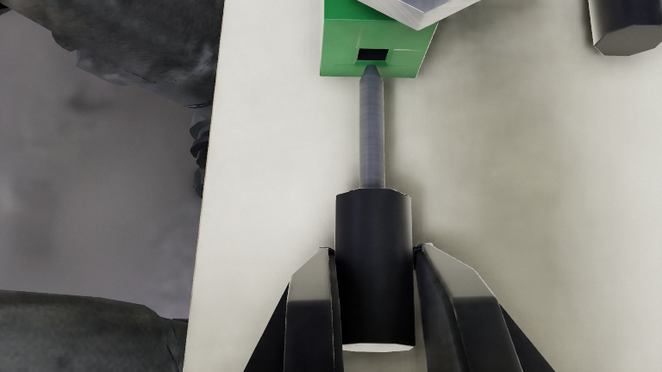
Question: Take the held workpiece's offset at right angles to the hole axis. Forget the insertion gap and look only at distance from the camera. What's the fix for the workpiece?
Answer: Move it away from the camera.
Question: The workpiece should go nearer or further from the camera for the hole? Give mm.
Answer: Further, 2.5 mm.
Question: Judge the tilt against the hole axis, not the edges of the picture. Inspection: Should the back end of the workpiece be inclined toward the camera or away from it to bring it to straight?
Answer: The back end should be inclined 4° away from the camera.
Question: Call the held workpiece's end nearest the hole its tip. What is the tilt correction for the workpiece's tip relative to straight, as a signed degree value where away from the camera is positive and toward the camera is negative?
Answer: -4°
